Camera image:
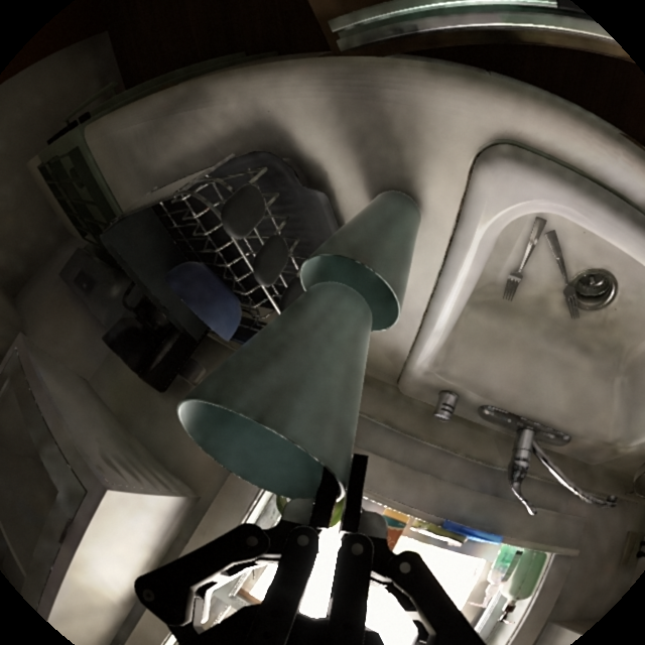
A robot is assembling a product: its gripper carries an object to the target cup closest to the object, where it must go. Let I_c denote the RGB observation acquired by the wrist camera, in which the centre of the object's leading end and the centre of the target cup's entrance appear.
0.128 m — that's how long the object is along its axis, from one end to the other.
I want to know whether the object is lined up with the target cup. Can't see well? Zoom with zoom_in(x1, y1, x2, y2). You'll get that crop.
zoom_in(180, 150, 520, 490)
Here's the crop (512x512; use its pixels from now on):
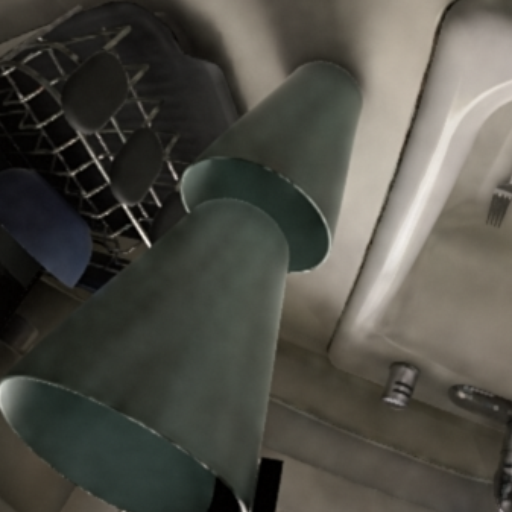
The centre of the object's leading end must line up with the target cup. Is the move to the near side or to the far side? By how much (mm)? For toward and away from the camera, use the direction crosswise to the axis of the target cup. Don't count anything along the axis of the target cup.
Far side, 0.5 mm
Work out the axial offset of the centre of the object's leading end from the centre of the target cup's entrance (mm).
19.3 mm
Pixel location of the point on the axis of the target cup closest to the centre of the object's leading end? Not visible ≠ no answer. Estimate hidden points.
x=236, y=247
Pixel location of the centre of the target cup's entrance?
x=252, y=220
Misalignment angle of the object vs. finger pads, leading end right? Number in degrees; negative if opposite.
8
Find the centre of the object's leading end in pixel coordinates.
x=234, y=246
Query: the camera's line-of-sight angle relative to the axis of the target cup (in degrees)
56°
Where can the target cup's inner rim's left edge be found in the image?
x=183, y=180
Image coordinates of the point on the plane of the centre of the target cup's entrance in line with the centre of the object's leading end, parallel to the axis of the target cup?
x=250, y=219
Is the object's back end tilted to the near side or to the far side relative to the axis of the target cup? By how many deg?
Near side, 22°
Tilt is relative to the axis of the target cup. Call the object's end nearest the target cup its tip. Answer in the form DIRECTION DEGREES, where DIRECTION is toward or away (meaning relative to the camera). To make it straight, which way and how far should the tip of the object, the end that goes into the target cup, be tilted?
toward 22
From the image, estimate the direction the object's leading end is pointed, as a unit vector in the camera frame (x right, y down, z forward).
[0.34, -0.56, 0.75]
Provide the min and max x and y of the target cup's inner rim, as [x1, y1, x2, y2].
[182, 157, 328, 271]
